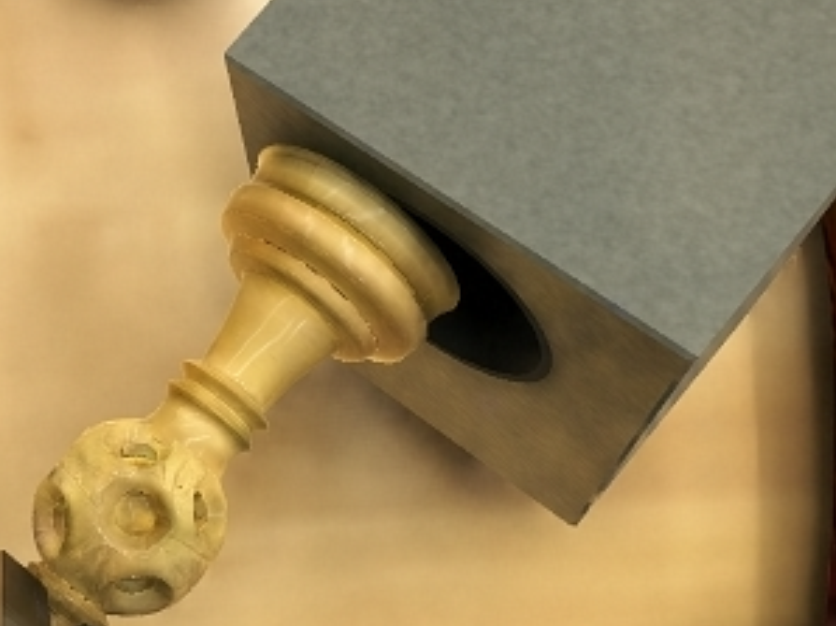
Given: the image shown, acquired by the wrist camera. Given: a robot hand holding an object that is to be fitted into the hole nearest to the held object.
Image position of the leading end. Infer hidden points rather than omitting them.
(356, 231)

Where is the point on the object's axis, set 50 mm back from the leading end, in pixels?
(85, 565)

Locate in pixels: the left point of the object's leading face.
(259, 155)

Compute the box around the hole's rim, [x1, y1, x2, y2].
[314, 186, 541, 374]

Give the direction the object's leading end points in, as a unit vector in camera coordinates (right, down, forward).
[0.63, -0.77, 0.10]

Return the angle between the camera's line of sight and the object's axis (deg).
70°

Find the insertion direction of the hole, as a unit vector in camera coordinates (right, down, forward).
[0.65, -0.76, 0.08]

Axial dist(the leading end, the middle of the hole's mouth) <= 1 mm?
yes

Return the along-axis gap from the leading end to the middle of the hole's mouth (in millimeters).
0.9 mm

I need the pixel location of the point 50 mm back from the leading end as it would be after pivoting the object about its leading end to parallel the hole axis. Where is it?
(77, 558)

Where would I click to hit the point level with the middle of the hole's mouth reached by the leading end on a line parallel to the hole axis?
(361, 225)

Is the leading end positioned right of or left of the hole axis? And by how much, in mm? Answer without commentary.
left, 10.0 mm

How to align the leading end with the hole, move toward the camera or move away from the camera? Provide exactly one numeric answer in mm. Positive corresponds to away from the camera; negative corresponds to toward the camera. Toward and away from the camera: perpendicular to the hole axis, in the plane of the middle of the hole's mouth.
+1.9

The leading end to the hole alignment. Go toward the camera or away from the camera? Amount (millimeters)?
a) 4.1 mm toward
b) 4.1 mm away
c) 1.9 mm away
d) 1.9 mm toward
c

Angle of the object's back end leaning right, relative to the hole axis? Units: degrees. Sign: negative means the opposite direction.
+1
